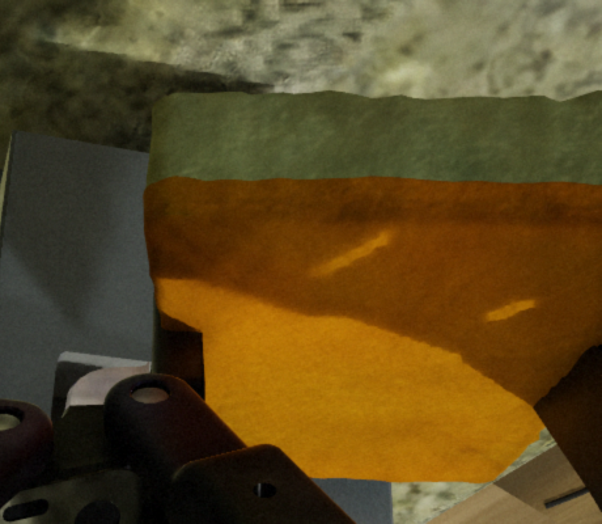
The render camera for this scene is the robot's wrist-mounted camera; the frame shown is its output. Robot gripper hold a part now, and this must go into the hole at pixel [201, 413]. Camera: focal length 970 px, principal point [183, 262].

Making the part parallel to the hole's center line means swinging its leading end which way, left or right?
Left
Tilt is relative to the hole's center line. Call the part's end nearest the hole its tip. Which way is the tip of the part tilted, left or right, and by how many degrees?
Right, 18 degrees
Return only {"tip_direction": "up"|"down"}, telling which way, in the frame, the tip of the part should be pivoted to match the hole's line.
{"tip_direction": "up"}
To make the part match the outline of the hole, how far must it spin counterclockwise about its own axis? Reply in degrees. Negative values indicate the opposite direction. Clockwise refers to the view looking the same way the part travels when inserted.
1
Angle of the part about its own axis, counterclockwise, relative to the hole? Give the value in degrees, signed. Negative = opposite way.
-1
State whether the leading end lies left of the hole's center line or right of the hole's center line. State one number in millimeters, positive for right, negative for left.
25.5
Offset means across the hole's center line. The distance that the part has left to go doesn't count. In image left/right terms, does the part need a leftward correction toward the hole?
Yes
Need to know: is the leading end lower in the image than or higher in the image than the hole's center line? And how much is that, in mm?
Lower, 9.7 mm
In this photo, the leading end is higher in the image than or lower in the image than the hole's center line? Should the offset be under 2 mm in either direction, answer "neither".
Lower
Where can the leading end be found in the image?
[334, 440]
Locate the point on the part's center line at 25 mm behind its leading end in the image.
[346, 403]
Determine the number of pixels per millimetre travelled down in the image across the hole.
4.0
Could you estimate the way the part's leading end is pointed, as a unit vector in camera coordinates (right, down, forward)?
[0.04, 0.47, 0.88]
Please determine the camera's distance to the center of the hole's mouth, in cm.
23.8 cm
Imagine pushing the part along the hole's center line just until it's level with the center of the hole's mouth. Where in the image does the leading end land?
[301, 459]
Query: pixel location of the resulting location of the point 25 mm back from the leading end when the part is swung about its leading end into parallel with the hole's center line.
[384, 411]
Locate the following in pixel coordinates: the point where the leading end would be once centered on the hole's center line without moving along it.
[226, 390]
